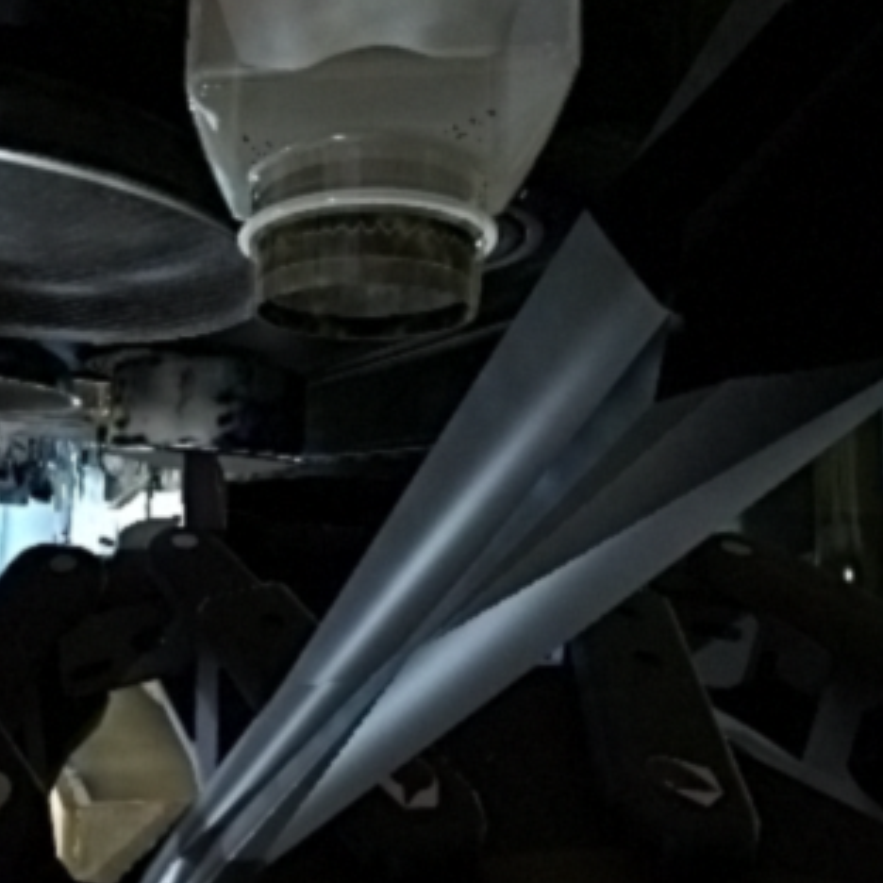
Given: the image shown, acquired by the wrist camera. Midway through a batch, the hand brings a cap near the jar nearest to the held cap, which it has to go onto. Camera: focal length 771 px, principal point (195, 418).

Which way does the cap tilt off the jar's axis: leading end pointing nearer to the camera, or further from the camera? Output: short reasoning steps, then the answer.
If it were straight, the cap would be seen about 89° from end-on
It's seen about 101° from end-on
Its tail end leans 101 - 89 = 12° further from the camera, so its leading end points nearer to the camera
Answer: nearer
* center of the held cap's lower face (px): (350, 497)
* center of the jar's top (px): (361, 314)
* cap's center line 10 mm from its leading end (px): (349, 547)
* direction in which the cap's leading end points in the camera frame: [0.00, -1.00, -0.09]
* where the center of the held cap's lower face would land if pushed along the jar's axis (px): (358, 295)
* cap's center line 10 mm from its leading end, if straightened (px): (349, 549)
